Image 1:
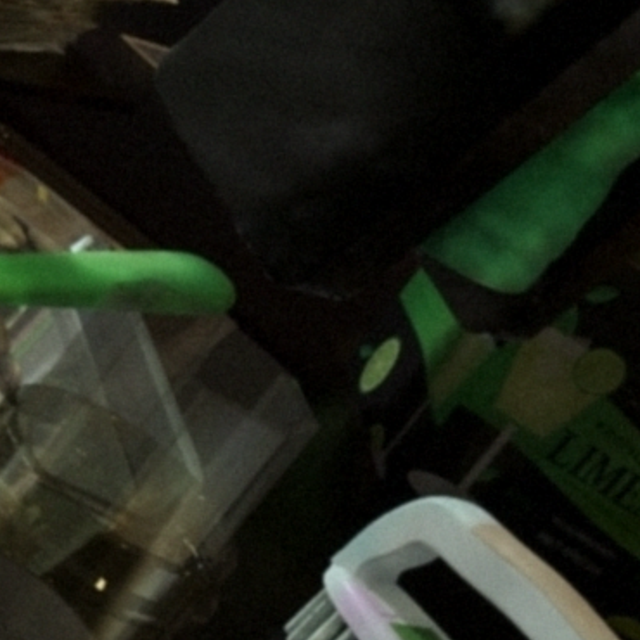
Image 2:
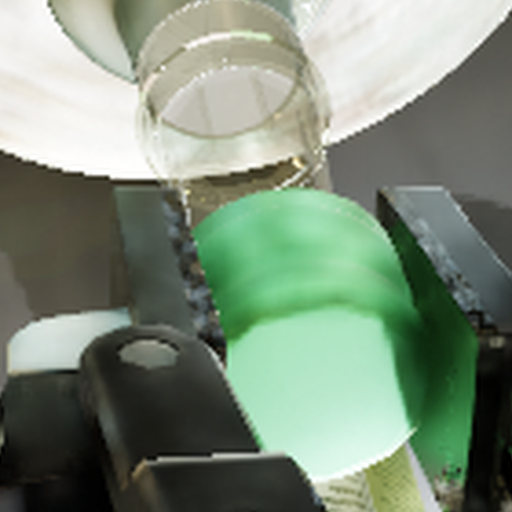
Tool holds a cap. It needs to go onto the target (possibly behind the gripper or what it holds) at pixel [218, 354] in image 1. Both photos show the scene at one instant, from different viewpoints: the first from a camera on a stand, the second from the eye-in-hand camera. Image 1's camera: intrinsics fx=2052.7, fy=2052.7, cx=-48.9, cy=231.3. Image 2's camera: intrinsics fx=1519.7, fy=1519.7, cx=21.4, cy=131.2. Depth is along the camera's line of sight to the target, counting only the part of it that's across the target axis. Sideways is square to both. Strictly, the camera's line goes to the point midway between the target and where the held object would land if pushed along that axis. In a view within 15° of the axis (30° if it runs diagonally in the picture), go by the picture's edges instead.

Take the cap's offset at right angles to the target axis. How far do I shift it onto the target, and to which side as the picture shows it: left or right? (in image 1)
3.0 mm to the left

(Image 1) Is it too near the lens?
Yes

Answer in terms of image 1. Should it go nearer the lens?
No

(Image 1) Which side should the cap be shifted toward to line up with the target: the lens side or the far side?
the far side
